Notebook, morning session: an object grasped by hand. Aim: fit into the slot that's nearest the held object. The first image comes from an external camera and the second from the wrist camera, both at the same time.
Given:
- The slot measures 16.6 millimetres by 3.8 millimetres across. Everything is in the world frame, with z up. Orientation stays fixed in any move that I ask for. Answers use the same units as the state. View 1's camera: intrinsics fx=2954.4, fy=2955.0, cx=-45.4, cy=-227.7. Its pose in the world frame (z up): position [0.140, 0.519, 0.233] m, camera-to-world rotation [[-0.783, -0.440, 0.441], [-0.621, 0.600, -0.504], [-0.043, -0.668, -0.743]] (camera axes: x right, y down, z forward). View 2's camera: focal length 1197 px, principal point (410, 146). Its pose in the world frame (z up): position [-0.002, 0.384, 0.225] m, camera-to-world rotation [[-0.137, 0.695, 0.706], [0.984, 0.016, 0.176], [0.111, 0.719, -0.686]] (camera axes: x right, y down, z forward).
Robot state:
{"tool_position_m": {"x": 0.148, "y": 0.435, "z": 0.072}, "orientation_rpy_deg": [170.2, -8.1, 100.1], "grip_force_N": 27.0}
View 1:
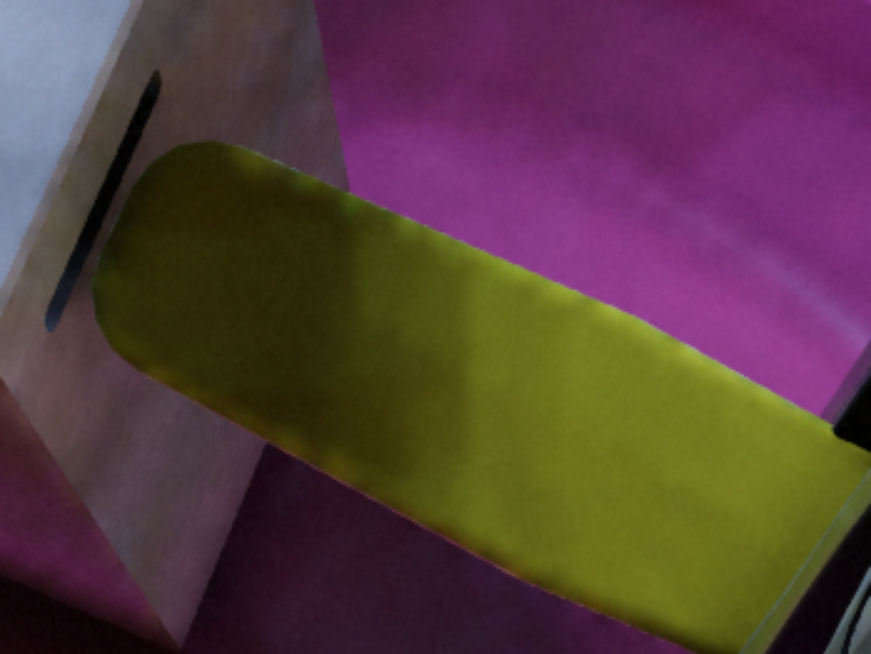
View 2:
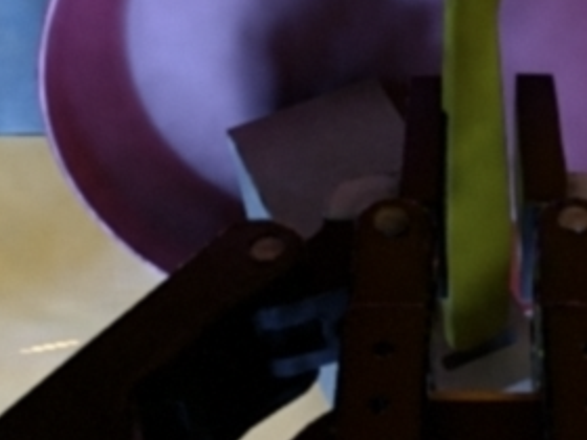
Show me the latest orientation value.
[170.2, -8.1, 100.1]
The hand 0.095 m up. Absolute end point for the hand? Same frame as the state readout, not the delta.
{"x": 0.148, "y": 0.435, "z": 0.167}
